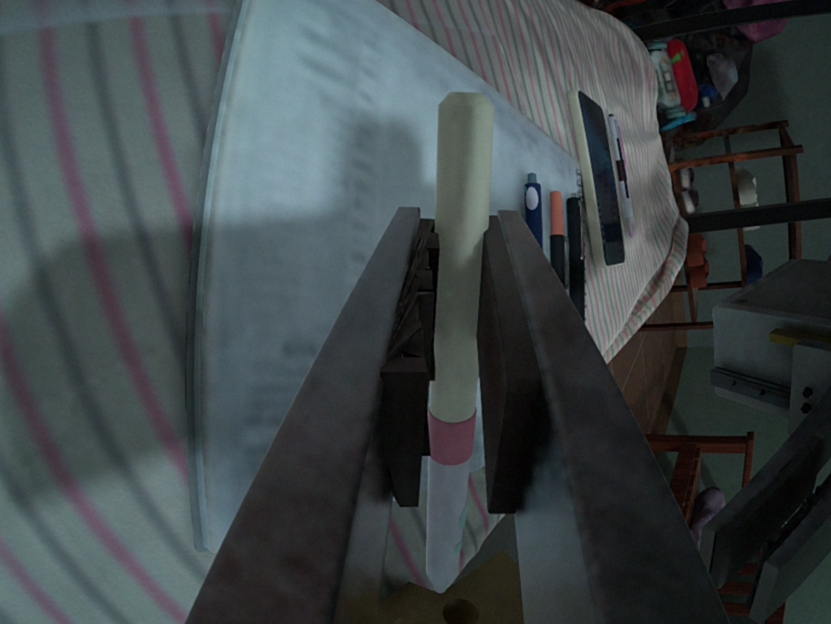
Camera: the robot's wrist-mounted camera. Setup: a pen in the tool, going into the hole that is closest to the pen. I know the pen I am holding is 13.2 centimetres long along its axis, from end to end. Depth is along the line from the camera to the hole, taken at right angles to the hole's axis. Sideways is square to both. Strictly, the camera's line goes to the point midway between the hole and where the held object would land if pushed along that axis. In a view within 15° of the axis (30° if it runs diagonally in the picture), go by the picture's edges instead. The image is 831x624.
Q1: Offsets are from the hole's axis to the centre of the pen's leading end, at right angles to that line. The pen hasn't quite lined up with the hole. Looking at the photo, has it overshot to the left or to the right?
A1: It has overshot to the left.
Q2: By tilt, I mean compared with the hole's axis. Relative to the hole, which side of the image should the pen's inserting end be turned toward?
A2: Left
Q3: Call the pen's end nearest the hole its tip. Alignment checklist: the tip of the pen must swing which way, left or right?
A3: left
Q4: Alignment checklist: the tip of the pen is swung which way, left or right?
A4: right
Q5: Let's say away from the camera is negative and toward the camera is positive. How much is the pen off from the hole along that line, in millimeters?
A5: -1.3 mm
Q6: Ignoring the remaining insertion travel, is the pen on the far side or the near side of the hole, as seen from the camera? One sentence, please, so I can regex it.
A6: It is on the far side.
